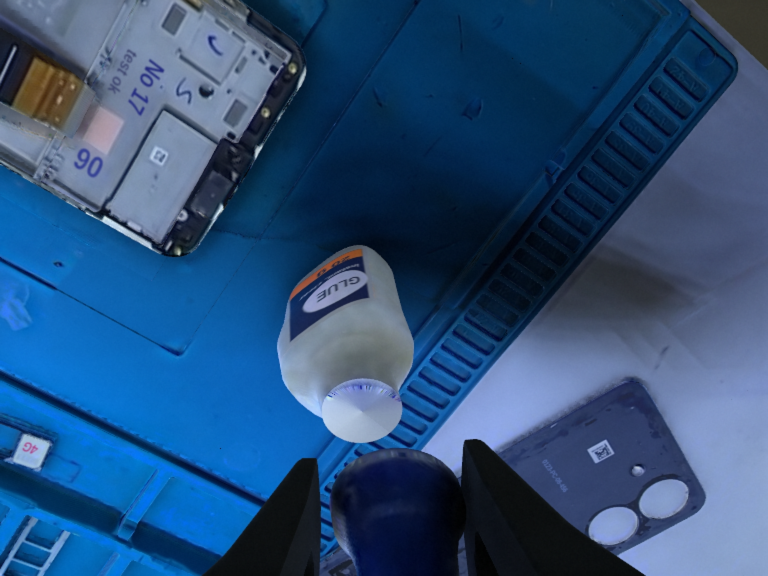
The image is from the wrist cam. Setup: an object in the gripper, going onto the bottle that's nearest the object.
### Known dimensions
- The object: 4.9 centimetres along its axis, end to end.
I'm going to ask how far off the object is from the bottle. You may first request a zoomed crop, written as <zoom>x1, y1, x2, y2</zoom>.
<zoom>240, 226, 590, 576</zoom>
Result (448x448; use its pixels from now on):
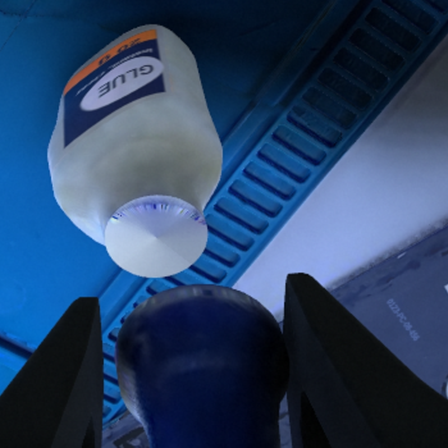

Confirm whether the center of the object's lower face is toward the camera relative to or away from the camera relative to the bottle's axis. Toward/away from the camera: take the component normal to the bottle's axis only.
toward

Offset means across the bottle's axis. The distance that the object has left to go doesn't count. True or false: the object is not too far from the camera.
True
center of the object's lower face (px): (199,349)
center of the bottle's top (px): (155,238)
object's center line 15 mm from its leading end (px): (211,429)

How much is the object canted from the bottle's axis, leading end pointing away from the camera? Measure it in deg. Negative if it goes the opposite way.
3

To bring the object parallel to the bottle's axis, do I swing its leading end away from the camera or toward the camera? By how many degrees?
toward, 3°
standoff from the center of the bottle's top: 32.7 mm
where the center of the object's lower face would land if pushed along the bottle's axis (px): (179,219)
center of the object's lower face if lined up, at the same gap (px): (168,371)
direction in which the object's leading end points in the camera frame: [-0.08, -0.33, 0.94]
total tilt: 3°
